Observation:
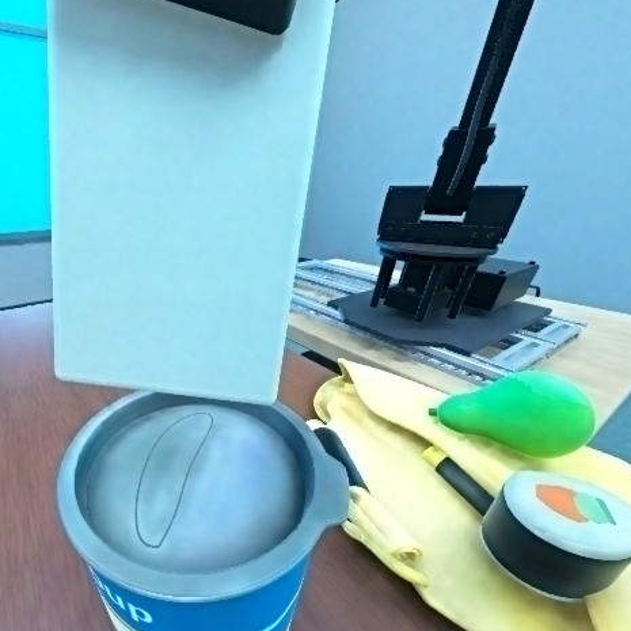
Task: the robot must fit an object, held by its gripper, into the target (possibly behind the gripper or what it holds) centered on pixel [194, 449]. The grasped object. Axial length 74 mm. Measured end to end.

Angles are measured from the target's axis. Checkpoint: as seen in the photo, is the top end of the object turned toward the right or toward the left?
right

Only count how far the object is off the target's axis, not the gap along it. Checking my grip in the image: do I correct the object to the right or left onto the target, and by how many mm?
Right, 3.0 mm

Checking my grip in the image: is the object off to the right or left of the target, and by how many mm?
Left, 3.0 mm

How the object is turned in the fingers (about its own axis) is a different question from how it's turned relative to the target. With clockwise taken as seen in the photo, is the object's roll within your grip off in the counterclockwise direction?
No

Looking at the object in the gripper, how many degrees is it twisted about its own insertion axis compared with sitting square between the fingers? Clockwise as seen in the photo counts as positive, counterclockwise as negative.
2°

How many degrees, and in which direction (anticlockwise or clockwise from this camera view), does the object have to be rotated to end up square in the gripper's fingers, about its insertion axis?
2°, anticlockwise
